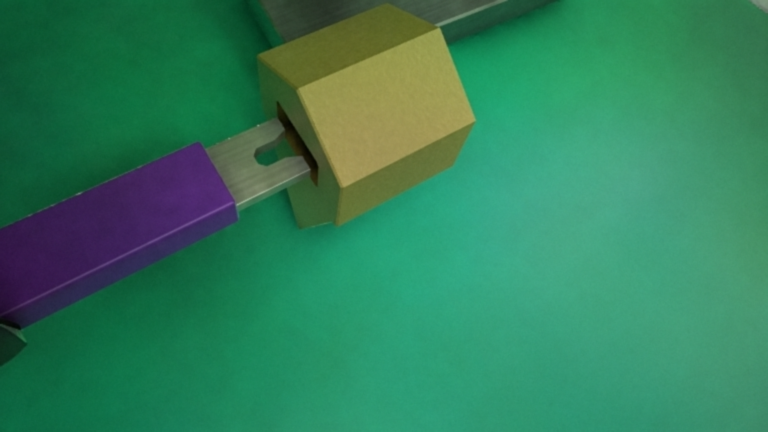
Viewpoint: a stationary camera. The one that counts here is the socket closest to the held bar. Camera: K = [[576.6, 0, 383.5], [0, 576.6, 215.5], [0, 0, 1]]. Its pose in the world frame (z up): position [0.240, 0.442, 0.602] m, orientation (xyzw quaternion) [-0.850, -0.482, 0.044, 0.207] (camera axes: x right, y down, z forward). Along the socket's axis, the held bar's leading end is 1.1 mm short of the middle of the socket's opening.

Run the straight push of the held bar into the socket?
Yes. It's lined up and straight, so guide it straight in.

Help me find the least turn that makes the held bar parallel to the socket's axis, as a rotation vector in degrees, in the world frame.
[1, 0, -1]

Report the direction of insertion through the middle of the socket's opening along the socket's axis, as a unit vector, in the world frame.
[0.00, 1.00, 0.00]

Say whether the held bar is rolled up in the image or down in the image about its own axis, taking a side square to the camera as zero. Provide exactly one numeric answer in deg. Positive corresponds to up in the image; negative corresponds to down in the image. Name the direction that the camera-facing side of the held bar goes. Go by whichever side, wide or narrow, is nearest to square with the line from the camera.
26

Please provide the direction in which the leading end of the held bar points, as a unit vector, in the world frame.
[-0.01, 1.00, -0.01]
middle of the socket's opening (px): (297, 144)
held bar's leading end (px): (293, 146)
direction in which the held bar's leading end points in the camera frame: [0.83, -0.45, 0.32]
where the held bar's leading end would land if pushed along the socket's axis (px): (297, 144)
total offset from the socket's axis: 0.3 mm
